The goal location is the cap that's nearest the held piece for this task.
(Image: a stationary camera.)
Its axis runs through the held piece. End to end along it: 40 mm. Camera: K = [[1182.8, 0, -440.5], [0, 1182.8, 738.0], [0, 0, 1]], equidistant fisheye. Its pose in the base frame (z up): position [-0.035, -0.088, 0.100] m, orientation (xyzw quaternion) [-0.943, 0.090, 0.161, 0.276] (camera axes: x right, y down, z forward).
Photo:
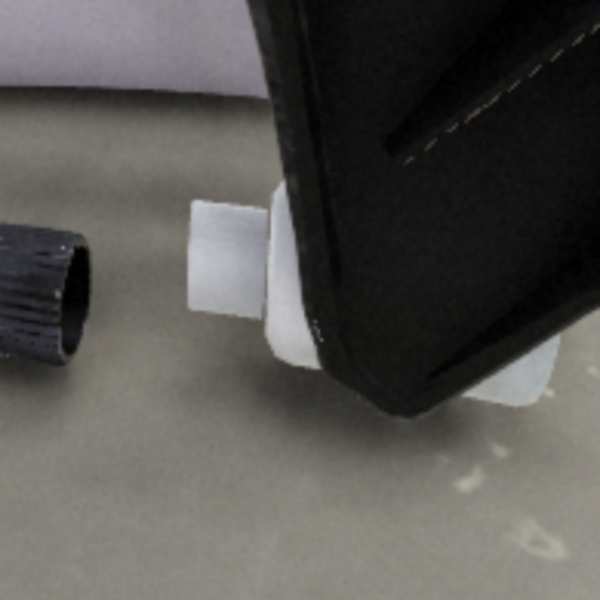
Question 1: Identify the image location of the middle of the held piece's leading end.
(190, 254)
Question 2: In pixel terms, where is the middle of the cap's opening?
(75, 300)
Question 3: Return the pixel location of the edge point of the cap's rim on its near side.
(61, 299)
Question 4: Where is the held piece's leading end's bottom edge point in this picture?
(188, 308)
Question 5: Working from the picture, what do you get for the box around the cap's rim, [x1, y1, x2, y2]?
[60, 245, 90, 356]
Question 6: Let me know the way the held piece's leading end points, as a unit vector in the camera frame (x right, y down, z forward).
[-0.85, -0.19, 0.49]
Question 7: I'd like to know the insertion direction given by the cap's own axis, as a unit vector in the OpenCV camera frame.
[-0.78, -0.30, 0.54]
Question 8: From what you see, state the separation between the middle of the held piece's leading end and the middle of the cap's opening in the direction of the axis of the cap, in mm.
12.5
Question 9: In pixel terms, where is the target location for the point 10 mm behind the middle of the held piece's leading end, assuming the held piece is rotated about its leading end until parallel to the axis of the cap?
(279, 273)
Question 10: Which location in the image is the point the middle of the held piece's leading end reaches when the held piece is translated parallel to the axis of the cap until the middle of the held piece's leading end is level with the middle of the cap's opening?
(81, 234)
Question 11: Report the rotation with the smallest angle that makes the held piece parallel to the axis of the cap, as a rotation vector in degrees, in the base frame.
[0, 0, -8]
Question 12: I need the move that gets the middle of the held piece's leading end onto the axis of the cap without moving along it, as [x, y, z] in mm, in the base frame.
[-2.5, -3.3, -6.4]
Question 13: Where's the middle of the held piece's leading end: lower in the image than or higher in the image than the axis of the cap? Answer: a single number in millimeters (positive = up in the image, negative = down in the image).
7.6
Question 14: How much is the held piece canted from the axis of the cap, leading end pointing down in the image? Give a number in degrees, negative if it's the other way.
5
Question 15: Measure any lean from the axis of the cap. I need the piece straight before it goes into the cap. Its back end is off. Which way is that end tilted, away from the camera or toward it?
Away from the camera.
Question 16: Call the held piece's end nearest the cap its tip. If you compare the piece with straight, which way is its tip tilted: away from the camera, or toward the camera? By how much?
Toward the camera, 6 degrees
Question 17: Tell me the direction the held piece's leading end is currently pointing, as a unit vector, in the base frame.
[-0.87, 0.50, 0.00]
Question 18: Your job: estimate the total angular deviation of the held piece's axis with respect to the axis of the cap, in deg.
8
